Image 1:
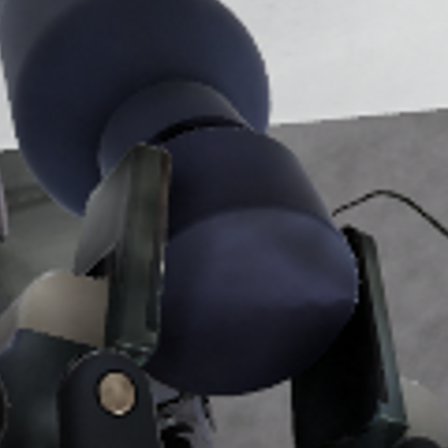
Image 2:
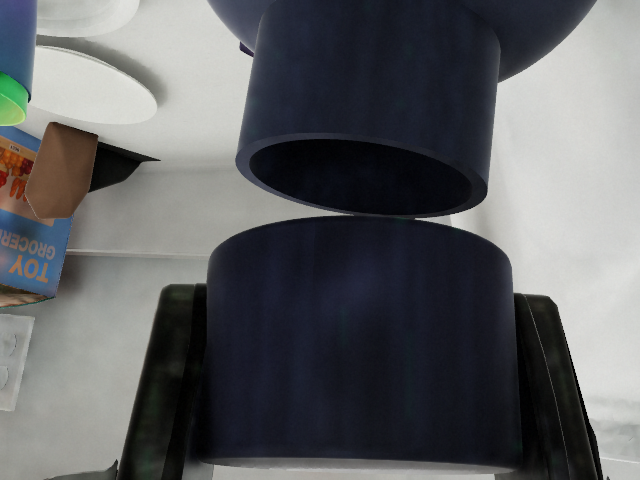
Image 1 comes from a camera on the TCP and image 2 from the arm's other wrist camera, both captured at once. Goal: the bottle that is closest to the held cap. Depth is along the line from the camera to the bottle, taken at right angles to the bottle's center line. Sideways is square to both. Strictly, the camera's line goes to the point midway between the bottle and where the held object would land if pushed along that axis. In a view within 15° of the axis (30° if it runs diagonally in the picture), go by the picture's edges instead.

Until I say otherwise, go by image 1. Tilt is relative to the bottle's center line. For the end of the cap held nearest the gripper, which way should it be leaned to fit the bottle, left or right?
right

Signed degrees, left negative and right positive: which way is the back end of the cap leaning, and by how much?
-8.7°

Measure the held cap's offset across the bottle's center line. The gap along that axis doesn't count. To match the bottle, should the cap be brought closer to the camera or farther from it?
Farther

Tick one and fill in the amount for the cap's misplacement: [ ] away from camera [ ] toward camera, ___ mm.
Toward camera, 1.8 mm
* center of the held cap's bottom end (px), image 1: (213, 215)
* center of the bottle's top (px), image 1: (198, 191)
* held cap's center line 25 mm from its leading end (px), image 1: (239, 299)
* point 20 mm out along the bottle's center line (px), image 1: (229, 242)
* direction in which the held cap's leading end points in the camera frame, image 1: [-0.18, -0.41, 0.90]
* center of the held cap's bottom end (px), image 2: (358, 266)
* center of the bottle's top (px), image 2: (359, 182)
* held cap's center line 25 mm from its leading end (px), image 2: (355, 448)
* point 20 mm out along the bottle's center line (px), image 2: (341, 317)
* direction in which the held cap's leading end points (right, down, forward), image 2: [0.03, -0.94, 0.33]
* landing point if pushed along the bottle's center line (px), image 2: (369, 185)
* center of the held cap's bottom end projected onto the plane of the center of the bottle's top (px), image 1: (194, 185)

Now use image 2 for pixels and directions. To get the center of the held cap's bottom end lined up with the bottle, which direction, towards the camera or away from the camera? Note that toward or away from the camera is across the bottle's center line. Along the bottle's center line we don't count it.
towards

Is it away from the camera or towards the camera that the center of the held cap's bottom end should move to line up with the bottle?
towards

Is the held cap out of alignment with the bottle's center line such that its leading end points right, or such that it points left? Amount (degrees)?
left, 6.4°
